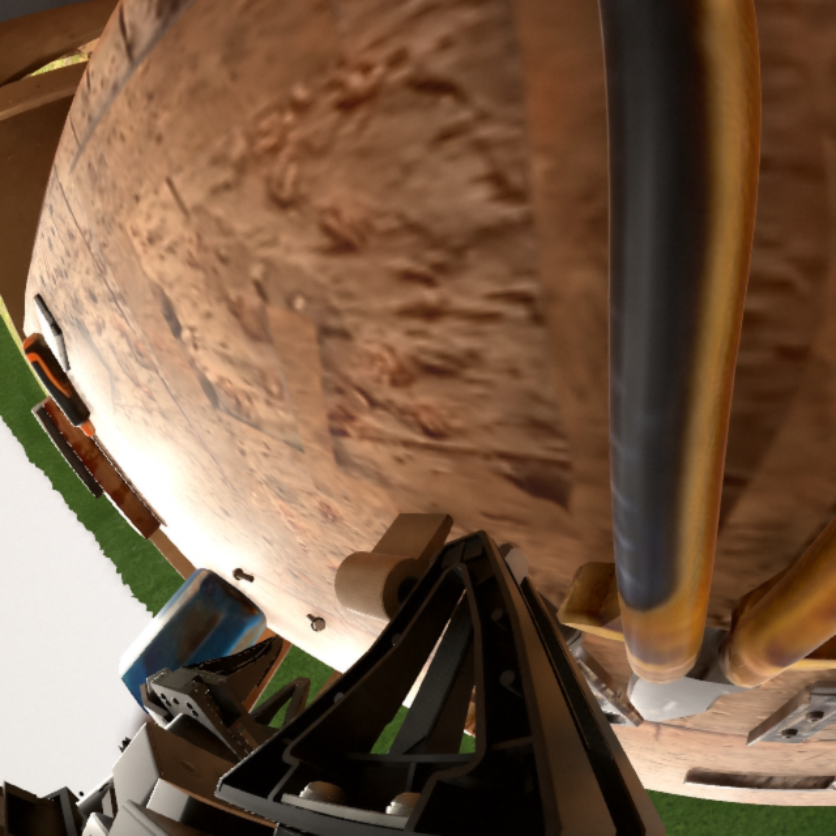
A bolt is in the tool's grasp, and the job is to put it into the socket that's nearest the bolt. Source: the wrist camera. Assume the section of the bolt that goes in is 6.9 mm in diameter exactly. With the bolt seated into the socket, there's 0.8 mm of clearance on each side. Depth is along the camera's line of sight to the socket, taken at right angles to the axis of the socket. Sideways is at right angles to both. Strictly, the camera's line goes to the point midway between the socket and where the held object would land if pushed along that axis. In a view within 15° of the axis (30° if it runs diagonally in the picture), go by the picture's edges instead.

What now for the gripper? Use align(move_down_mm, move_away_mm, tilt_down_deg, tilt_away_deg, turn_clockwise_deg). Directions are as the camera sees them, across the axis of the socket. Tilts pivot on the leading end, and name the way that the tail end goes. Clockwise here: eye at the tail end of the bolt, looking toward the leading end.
align(9.6, -8.1, -1, -5, 0)
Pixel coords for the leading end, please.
(436, 561)
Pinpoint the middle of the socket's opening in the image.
(409, 592)
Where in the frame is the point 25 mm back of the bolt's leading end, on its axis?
(515, 569)
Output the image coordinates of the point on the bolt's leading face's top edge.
(438, 549)
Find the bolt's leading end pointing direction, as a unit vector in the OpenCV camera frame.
[-0.76, 0.11, 0.64]
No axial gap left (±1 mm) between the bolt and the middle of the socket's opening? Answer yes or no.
Yes
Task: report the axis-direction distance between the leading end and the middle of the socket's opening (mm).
0.3 mm
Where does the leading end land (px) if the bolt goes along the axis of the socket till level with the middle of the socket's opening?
(435, 561)
